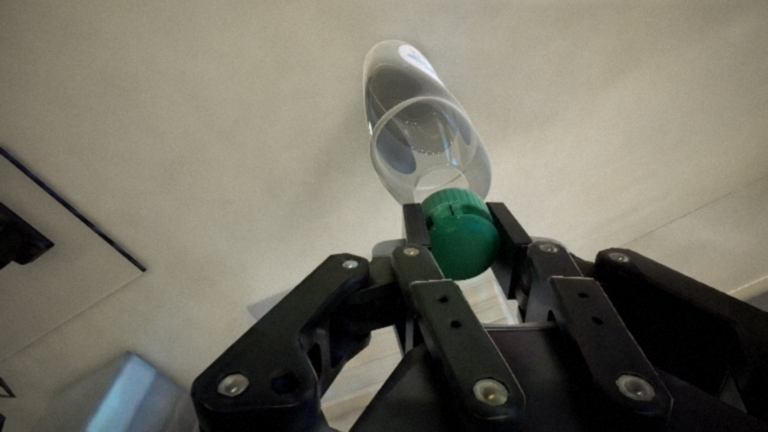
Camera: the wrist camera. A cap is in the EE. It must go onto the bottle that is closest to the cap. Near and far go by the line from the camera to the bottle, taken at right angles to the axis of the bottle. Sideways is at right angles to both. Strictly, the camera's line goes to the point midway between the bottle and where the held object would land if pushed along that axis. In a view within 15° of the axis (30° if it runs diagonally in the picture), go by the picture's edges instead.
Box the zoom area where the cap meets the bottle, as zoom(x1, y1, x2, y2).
zoom(390, 100, 540, 250)
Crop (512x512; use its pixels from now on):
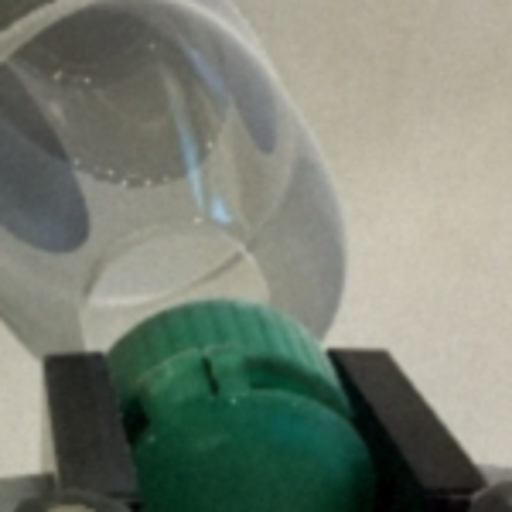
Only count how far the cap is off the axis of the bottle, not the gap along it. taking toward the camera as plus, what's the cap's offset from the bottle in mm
-5.1 mm
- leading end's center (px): [208, 410]
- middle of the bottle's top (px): [171, 305]
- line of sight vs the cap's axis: 33°
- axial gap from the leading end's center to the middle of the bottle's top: 18.2 mm
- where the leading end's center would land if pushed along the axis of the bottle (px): [184, 338]
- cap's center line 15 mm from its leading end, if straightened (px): [232, 481]
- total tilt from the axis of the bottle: 1°
